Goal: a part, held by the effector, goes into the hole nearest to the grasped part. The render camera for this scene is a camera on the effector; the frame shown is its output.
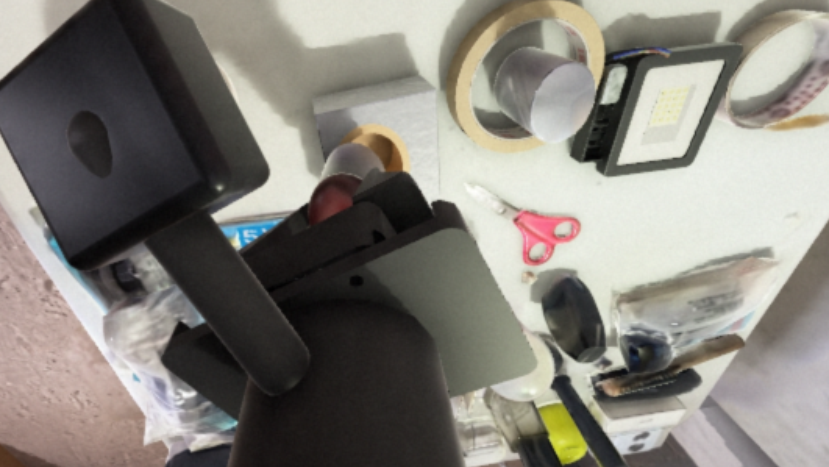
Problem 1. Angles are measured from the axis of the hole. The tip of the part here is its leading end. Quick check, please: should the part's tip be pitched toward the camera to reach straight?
Yes
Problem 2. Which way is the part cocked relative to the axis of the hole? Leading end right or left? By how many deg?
Right, 8.2°
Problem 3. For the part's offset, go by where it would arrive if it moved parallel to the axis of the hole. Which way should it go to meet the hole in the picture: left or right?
Right
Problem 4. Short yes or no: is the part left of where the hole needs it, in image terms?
Yes
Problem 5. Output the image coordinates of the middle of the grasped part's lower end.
(355, 181)
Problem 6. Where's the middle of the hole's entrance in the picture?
(372, 169)
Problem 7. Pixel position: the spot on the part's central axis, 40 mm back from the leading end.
(349, 203)
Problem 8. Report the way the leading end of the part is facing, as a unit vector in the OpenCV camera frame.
[0.12, -0.36, 0.93]
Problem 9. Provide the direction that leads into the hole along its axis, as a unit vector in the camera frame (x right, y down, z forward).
[-0.10, -0.53, 0.84]
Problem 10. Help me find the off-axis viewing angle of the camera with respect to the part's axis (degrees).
17.8°
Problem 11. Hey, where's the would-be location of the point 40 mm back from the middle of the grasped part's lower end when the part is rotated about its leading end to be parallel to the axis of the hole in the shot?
(365, 216)
